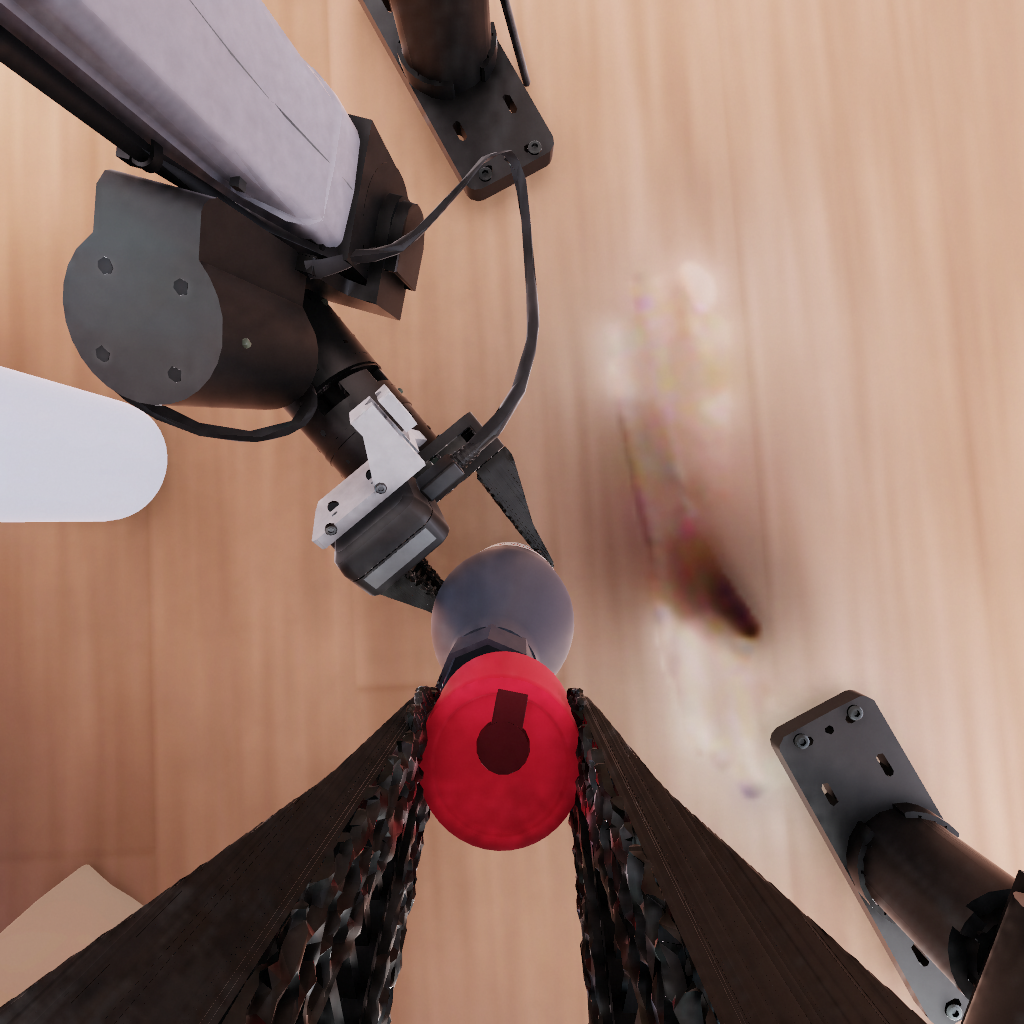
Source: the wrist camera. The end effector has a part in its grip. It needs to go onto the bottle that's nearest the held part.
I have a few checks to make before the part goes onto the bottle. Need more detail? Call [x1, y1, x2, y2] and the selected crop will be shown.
[380, 590, 630, 840]
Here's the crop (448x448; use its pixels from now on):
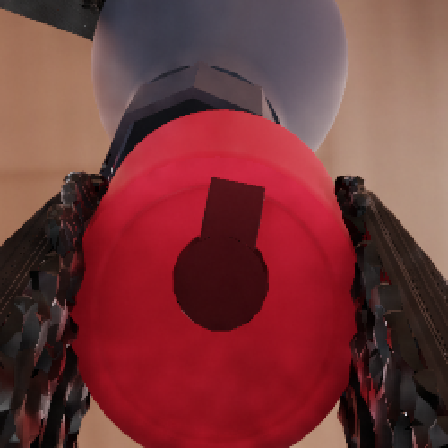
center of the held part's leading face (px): [222, 233]
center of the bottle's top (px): [192, 187]
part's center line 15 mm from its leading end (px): [216, 292]
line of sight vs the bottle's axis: 22.4 degrees
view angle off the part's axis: 22.7 degrees
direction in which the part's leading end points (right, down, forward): [0.02, 0.08, 1.00]
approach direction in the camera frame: [0.03, 0.04, 1.00]
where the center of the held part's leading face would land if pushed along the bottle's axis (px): [223, 223]

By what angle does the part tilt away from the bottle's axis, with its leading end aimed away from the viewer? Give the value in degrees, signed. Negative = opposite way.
+2.3

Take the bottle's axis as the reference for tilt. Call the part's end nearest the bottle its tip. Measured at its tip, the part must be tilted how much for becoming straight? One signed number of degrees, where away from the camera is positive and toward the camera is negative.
-2.3°

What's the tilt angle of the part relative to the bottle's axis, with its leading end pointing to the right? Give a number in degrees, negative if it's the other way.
-0.1

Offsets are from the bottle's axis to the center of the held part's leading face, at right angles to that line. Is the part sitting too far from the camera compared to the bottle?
Yes

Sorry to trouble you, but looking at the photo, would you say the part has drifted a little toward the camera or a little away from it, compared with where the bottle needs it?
away

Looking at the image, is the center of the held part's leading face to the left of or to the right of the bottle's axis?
right

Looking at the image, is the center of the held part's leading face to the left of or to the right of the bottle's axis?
right
